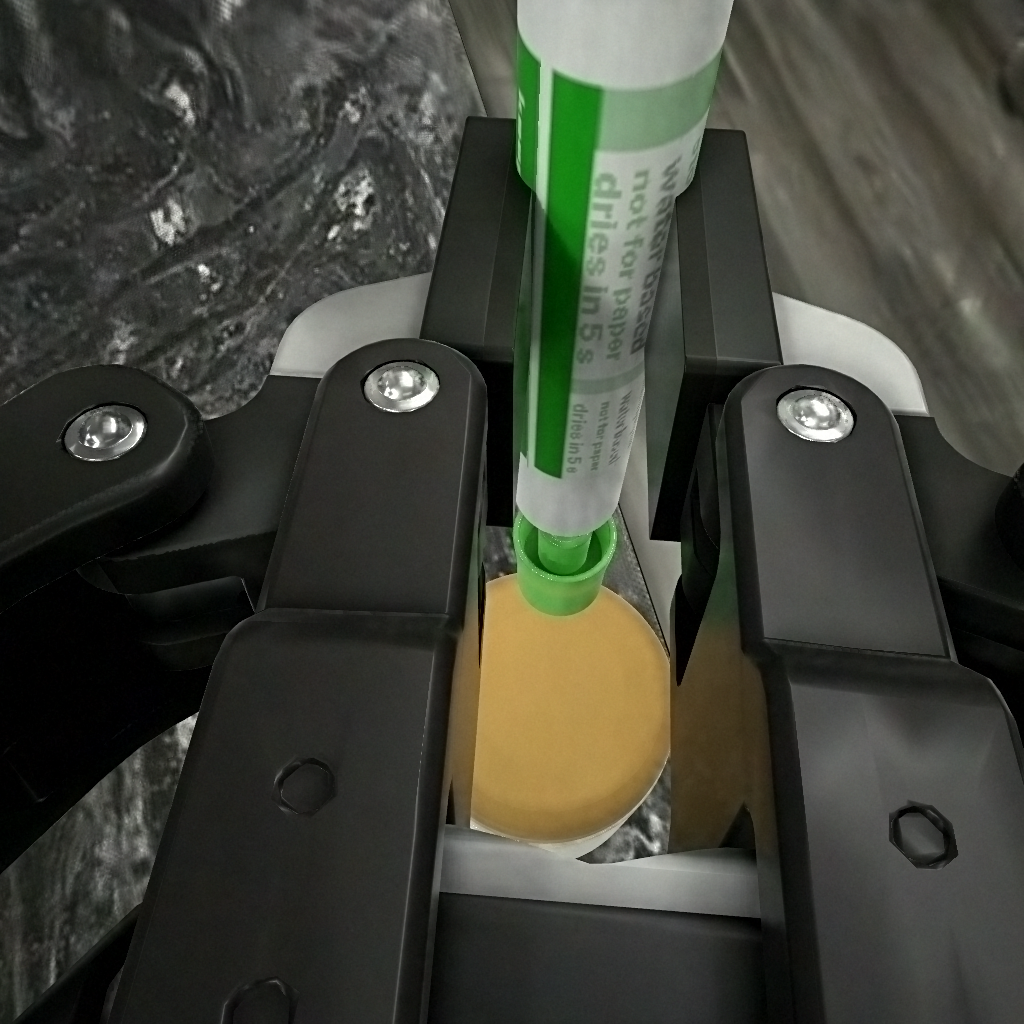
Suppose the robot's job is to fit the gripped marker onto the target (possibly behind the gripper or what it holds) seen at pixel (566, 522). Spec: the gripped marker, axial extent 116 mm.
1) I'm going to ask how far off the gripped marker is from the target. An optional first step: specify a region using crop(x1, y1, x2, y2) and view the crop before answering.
crop(430, 370, 680, 620)
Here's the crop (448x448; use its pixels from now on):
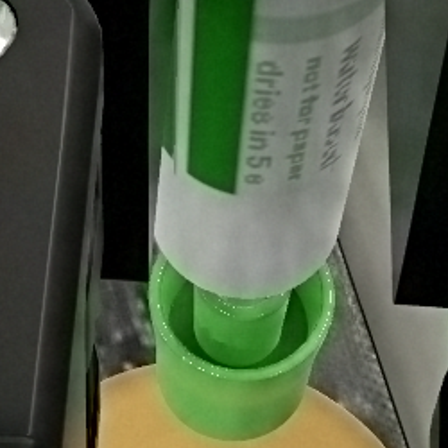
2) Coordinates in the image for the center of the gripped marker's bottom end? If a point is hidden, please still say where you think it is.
(244, 216)
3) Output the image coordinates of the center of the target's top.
(243, 273)
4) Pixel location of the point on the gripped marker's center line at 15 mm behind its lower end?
(254, 130)
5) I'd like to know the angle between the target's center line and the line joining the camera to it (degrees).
24
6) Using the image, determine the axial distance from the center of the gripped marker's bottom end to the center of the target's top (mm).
13.1
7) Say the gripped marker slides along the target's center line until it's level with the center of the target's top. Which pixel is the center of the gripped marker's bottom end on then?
(238, 274)
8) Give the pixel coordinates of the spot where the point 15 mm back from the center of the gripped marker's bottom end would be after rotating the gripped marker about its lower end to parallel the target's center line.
(253, 137)
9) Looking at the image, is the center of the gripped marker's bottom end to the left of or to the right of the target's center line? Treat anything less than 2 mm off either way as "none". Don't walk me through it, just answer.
none
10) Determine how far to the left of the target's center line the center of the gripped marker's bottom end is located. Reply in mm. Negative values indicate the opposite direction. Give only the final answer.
+0.5
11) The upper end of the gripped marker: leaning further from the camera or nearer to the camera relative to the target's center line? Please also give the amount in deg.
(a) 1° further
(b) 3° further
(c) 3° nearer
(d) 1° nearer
b
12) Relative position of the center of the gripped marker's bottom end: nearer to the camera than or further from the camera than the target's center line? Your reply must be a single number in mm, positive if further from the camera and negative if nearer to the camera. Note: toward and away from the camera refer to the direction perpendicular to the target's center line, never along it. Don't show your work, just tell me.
-0.1
